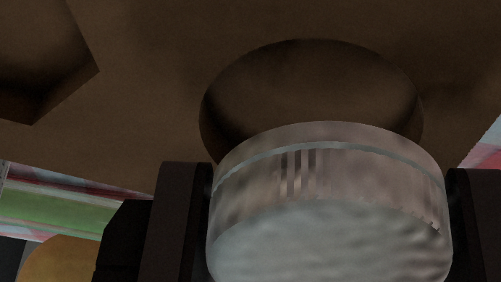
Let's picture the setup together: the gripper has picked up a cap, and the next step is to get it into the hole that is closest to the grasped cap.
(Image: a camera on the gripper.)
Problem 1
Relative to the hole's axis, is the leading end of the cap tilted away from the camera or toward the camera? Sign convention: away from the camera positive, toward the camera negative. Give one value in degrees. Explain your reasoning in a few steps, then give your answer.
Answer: Leading end at [326, 194]
10 mm back along its center line: [326, 251]
If it were straight, that would be at [328, 247]
The difference has a component of 4.3 px away from the camera
At about 4.05 px/mm, that's 4.3 / 4.05 = 1.1 mm
Its tail end leans asin(1.1 / 10) = 6° that way, so its leading end points toward the camera
Final answer: -6
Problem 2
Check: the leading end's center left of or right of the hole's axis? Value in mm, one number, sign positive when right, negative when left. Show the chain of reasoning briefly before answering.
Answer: Leading end at [326, 194], hole at [310, 129]
Gap along the axis ≈ 15.1 mm
Pushed straight in, it lands at [324, 126]
Its miss has a component of 14.3 px right
Scale that way ≈ 5.85 px/mm
Offset = 14.3 / 5.85 = 2.4 mm
Final answer: 2.4
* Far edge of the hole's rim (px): [312, 200]
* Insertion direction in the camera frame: [0.03, -0.72, 0.70]
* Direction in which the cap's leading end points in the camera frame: [0.04, -0.79, 0.62]
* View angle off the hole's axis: 44 degrees
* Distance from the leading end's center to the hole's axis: 2.5 mm
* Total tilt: 6 degrees
